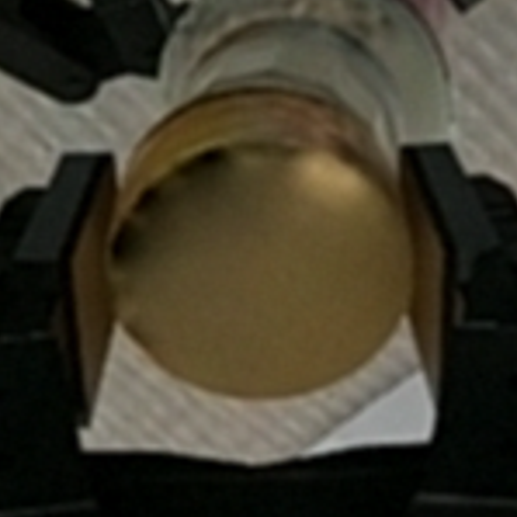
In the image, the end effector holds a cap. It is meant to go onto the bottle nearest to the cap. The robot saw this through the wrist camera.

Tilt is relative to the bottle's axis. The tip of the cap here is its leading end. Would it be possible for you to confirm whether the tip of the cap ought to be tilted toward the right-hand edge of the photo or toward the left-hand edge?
It ought to be tilted toward the right-hand edge.
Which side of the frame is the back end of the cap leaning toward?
Right
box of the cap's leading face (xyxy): [117, 84, 401, 332]
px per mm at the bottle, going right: 6.7
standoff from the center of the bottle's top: 8.1 mm
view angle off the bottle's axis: 23 deg
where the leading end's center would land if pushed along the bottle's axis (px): (267, 195)
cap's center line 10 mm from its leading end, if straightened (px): (248, 244)
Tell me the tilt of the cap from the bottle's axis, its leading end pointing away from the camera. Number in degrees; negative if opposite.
-3
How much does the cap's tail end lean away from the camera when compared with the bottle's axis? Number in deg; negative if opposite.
3
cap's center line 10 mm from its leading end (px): (259, 251)
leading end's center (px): (259, 216)
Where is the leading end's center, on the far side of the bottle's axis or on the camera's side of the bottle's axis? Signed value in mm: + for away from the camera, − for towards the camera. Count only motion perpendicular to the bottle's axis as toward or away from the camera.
2.3
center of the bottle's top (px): (269, 180)
